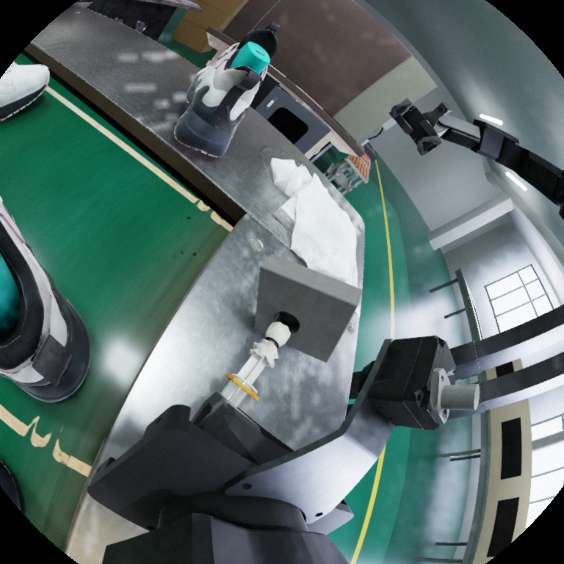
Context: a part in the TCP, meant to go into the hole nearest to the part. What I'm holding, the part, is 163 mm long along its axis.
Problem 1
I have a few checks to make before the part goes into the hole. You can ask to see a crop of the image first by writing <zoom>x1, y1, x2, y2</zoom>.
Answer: <zoom>230, 300, 340, 410</zoom>
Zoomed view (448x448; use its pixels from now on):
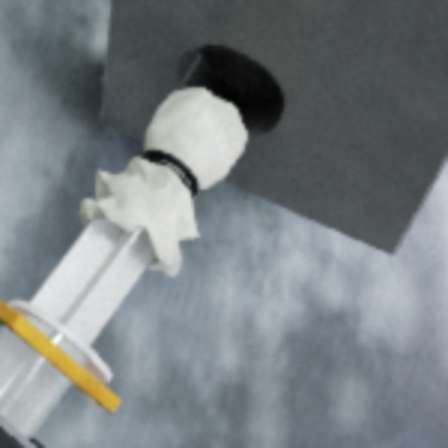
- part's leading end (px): (219, 107)
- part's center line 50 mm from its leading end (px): (82, 296)
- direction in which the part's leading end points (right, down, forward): [0.51, -0.61, 0.60]
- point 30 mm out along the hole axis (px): (166, 197)
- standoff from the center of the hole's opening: 3.0 mm
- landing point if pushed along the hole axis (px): (225, 97)
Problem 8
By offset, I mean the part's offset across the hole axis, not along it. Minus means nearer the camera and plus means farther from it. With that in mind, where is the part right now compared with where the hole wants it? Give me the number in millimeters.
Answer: +2.8 mm
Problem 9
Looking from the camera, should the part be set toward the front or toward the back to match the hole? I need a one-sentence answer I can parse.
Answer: It should be set toward the front.
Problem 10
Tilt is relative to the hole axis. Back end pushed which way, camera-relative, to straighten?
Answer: Toward the camera.
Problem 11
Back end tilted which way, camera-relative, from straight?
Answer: Away from the camera.
